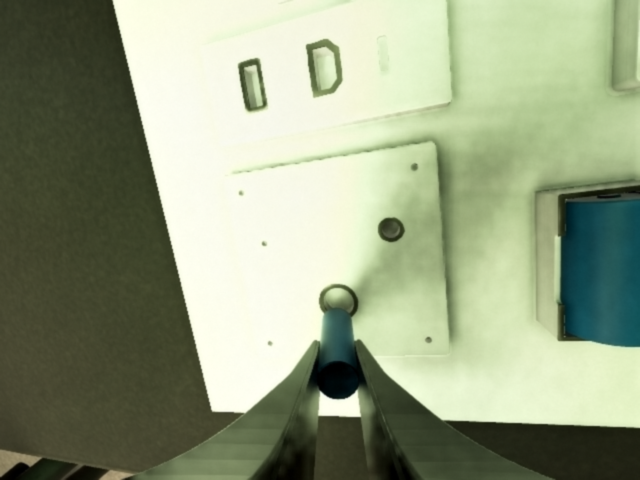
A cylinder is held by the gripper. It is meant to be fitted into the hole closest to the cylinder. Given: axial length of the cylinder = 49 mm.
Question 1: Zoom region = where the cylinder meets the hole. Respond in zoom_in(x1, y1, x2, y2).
zoom_in(270, 280, 400, 410)
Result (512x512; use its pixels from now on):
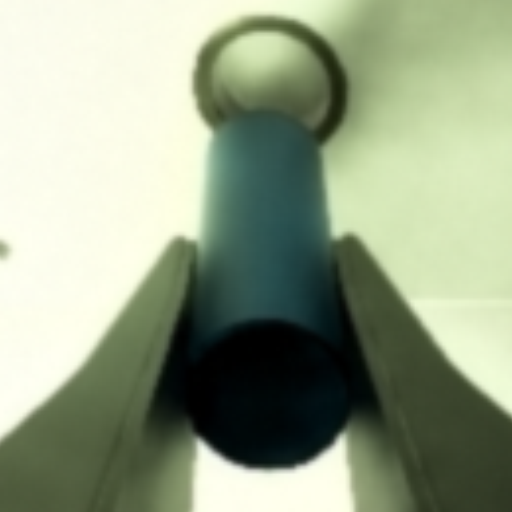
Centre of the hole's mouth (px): (269, 89)
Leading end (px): (263, 162)
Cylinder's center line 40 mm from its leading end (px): (266, 341)
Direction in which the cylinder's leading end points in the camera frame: [0.05, -0.18, 0.98]
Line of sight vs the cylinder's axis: 26°
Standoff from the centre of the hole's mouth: 6.4 mm
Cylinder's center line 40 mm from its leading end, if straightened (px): (206, 347)
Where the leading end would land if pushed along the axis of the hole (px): (270, 141)
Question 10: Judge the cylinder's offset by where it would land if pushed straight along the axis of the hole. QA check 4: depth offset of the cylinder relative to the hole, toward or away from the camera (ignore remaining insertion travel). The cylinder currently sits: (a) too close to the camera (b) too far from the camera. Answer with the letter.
b
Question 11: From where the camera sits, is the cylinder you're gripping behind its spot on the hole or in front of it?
Behind
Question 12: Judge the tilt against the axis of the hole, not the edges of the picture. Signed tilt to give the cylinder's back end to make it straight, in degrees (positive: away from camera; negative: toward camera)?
+4°
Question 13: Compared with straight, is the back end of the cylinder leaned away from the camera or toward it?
Toward the camera
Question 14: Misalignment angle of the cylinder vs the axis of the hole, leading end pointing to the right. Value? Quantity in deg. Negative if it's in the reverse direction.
-8
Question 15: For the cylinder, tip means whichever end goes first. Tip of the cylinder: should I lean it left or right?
Right.
